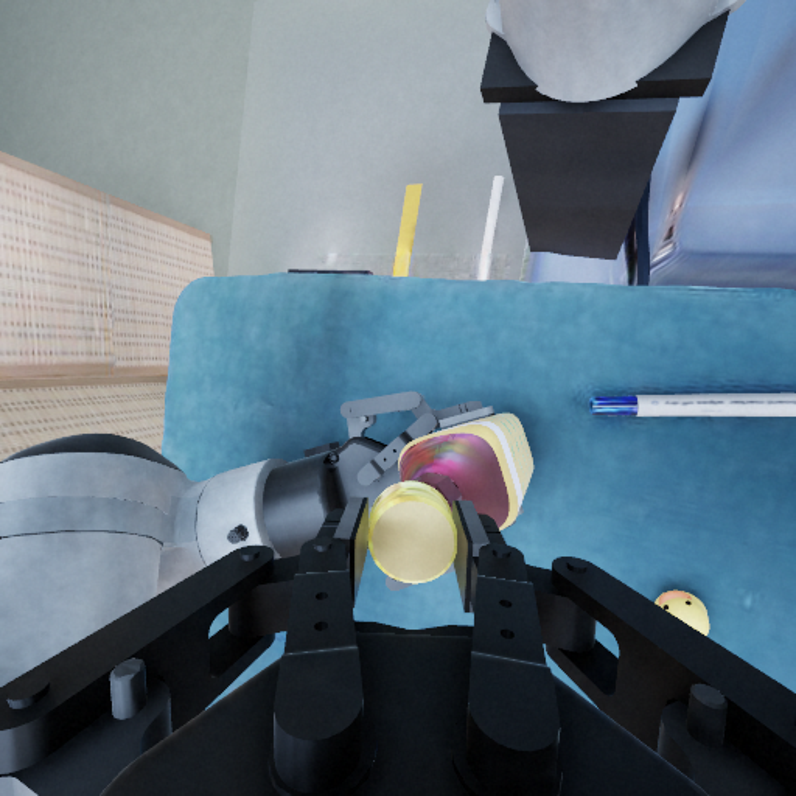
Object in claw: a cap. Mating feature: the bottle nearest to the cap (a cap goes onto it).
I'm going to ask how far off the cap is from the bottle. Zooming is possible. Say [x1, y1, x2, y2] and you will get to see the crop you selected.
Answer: [360, 430, 520, 590]
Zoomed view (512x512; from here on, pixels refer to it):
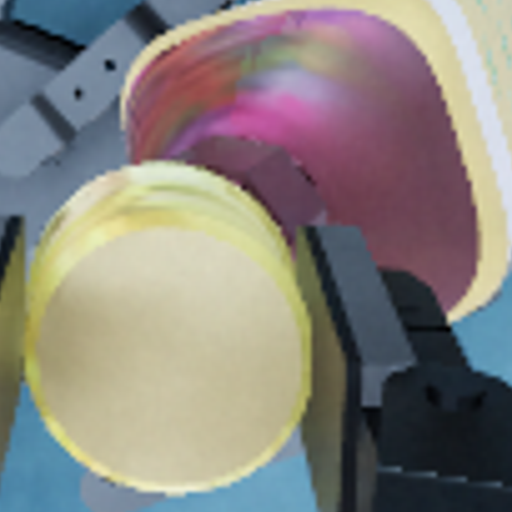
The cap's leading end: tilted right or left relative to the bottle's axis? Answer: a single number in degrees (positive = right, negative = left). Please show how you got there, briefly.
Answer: Leading end at (161,293)
20 mm back along its center line: (164,348)
If it were straight, that would be at (99,347)
The difference has a component of 61.0 px right
At about 8.58 px/mm, that's 61.0 / 8.58 = 7.1 mm
Its rear end leans asin(7.1 / 20) = 21° that way, so its leading end points left
So: -21
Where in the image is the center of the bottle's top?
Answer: (197,258)
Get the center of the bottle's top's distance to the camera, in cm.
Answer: 18.6 cm
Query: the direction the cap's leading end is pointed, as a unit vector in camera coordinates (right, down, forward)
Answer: [0.02, 0.01, 1.00]
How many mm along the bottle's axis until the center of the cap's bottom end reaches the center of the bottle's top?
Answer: 16.1 mm
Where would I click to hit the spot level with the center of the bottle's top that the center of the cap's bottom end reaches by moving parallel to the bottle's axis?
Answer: (202,258)
